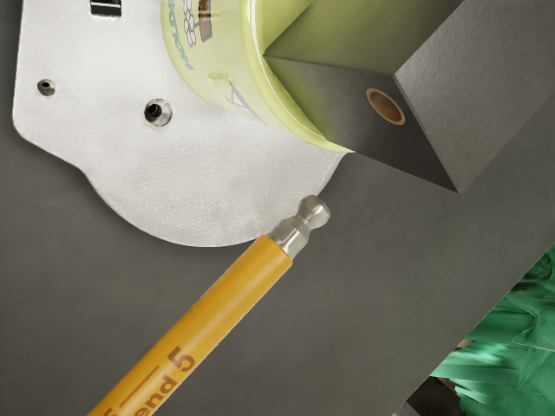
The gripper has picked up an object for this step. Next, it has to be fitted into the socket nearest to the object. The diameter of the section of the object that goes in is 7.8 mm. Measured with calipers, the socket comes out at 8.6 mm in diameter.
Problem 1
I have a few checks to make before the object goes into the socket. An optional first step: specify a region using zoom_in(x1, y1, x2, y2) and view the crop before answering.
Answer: zoom_in(180, 40, 500, 360)
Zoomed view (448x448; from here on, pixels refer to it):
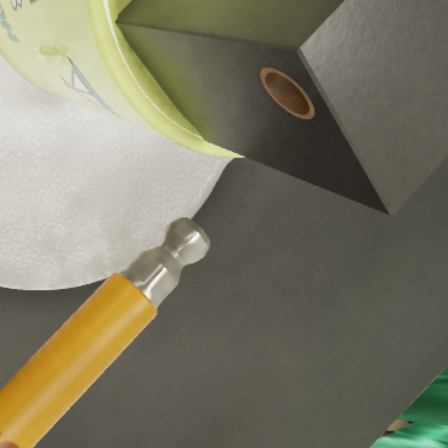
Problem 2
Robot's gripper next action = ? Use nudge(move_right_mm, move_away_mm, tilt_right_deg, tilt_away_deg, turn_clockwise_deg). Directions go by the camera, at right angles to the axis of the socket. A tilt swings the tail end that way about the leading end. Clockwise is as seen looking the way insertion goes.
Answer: nudge(-3.7, 9.3, 0, 5, 0)
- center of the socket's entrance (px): x=286, y=93
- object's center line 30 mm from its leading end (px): x=34, y=401
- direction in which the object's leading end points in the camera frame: [0.68, -0.71, 0.17]
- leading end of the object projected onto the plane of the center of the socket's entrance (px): x=324, y=91
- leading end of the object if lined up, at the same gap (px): x=170, y=217
